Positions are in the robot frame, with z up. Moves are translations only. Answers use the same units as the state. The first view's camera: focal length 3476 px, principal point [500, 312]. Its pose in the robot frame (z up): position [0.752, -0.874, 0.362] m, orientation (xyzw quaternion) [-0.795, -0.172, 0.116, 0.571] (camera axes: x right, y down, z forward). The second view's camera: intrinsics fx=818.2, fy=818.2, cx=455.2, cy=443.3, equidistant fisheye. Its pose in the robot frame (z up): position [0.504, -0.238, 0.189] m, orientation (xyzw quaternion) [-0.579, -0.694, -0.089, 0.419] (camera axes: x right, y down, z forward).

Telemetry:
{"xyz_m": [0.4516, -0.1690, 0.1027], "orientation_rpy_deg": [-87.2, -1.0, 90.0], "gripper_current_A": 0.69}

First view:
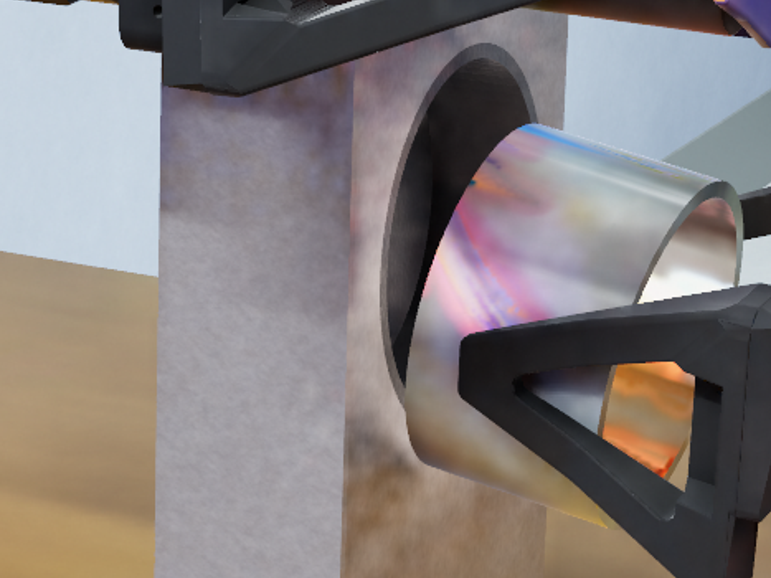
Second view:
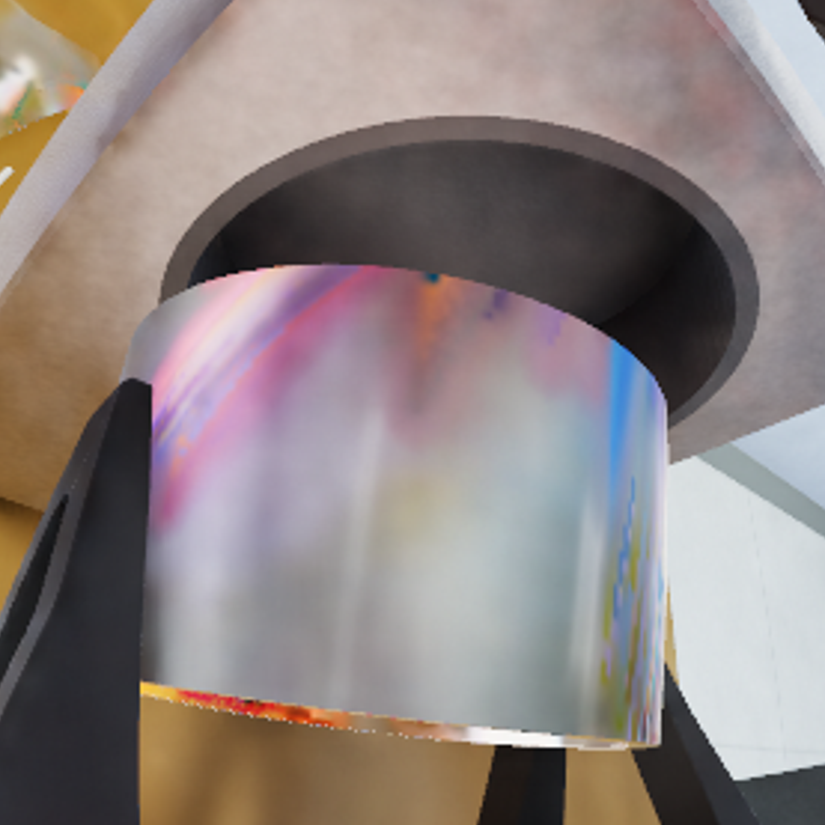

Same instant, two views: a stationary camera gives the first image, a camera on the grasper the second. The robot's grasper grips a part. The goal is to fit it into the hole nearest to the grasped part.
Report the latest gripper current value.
0.69 A

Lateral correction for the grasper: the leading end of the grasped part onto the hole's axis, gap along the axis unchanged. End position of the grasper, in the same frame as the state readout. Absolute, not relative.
[0.4516, -0.1661, 0.1152]

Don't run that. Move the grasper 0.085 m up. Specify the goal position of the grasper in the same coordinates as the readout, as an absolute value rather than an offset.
[0.4516, -0.1690, 0.1877]
